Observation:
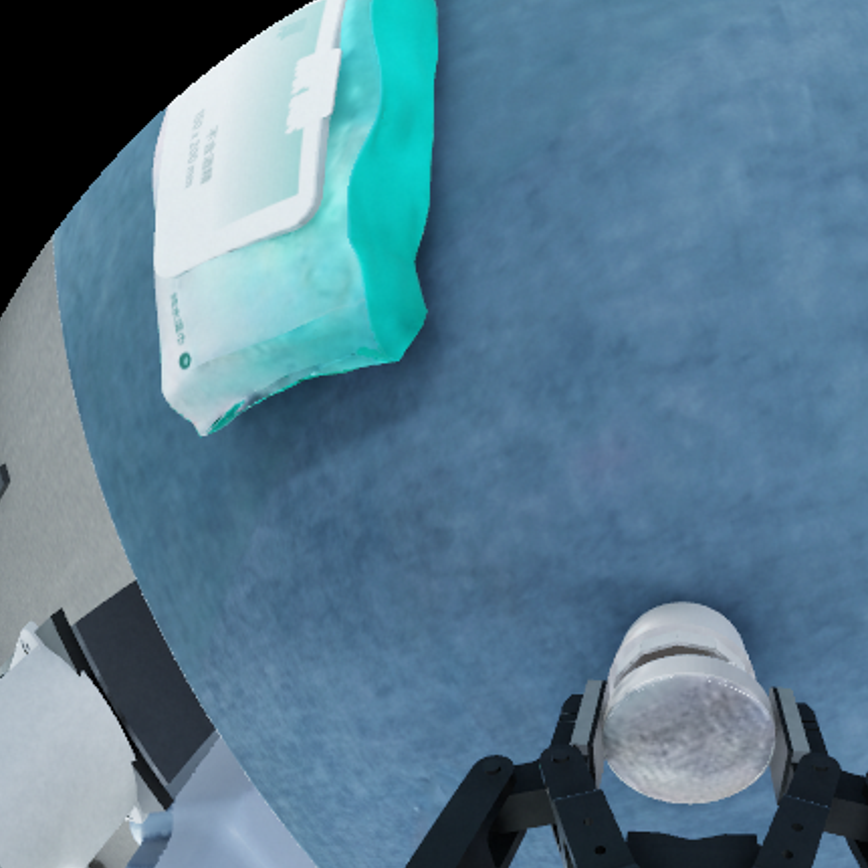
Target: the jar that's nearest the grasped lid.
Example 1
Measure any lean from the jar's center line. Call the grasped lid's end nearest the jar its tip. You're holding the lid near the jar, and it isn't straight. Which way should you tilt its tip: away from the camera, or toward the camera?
away

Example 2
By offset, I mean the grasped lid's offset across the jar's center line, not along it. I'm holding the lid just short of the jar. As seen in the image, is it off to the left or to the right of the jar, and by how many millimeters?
To the right, 3 mm

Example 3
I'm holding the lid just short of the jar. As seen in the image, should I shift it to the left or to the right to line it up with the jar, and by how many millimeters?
To the left, 3 mm
